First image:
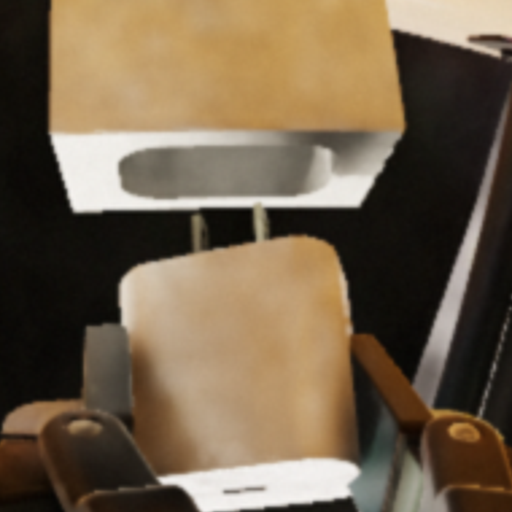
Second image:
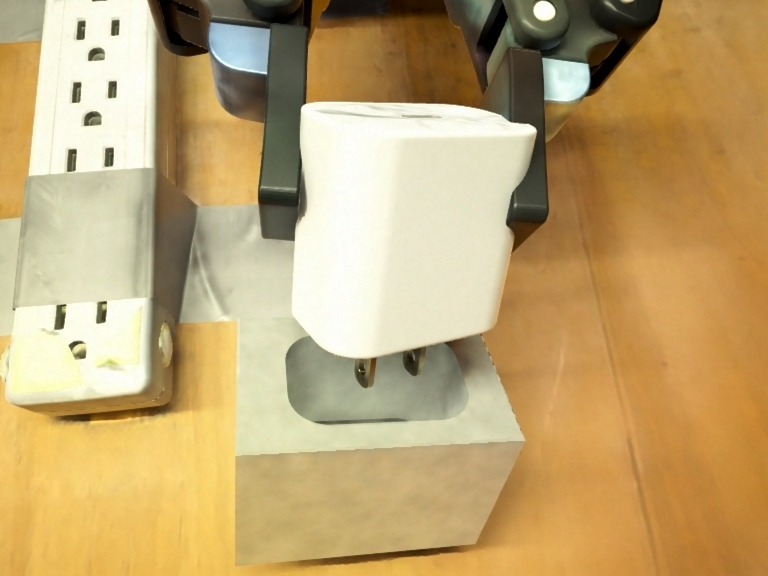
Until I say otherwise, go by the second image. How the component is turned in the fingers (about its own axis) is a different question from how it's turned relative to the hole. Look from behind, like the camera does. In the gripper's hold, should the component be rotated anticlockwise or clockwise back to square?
It should be rotated clockwise by 25 degrees.
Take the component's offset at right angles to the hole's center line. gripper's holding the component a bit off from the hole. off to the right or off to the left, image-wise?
to the right
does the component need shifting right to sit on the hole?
no
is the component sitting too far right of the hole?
yes
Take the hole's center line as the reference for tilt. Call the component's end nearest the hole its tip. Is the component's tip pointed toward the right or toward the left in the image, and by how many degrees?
Toward the right, 5°
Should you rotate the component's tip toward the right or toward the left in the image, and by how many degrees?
Toward the left, 5°
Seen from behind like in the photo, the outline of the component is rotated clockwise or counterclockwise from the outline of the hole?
counterclockwise
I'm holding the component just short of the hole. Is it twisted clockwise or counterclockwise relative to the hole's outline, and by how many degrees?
Counterclockwise, 19 degrees.
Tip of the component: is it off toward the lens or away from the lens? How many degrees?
Toward the lens, 13°
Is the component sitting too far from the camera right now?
No
